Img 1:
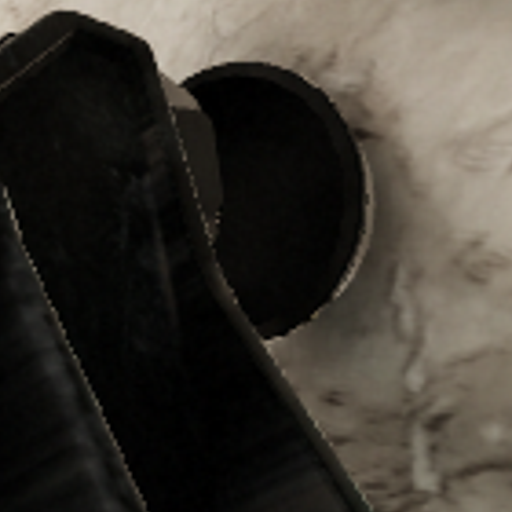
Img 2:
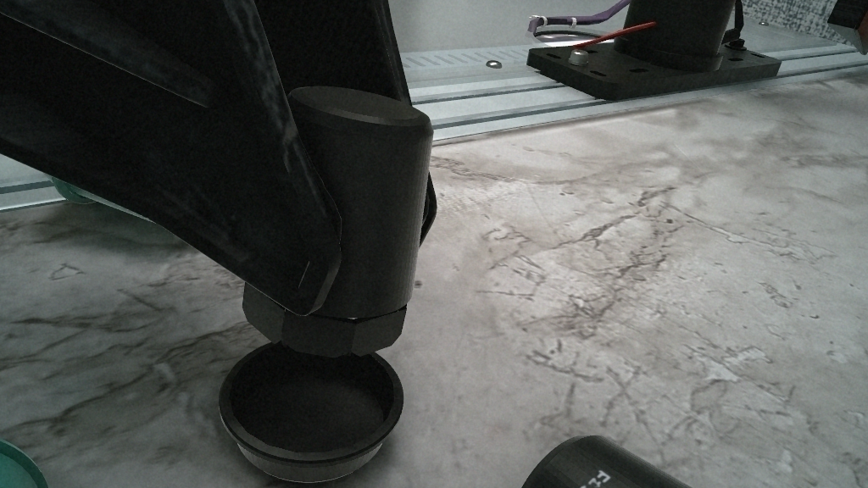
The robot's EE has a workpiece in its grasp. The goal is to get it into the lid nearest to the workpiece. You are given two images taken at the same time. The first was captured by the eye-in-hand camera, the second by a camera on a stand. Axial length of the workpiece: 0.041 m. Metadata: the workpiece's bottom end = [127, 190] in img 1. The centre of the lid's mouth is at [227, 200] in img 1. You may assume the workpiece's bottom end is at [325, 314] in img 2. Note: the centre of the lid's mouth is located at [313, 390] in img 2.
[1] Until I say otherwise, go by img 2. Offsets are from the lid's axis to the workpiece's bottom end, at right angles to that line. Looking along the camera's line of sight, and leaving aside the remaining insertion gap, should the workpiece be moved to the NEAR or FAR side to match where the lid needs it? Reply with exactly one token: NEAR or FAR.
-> NEAR
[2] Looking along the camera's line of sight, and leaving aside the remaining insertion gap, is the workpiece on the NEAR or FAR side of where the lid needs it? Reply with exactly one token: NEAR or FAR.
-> FAR
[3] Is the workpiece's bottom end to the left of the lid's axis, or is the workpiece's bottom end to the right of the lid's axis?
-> Right
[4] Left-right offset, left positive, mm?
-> -1.5 mm
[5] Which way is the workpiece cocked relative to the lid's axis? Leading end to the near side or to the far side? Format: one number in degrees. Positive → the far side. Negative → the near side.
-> -7.4
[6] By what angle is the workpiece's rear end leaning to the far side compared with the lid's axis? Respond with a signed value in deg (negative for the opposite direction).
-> 7.4
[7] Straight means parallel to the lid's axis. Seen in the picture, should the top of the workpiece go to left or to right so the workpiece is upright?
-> left
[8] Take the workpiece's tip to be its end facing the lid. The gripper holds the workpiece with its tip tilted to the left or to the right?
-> The tip is tilted to the left.
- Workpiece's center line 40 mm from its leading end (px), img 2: [361, 108]
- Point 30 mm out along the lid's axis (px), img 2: [320, 265]
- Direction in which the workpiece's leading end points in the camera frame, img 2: [-0.21, 0.91, 0.37]
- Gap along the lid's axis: 17.9 mm
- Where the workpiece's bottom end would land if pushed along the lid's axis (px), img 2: [321, 384]
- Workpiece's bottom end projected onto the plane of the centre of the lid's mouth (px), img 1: [213, 206]
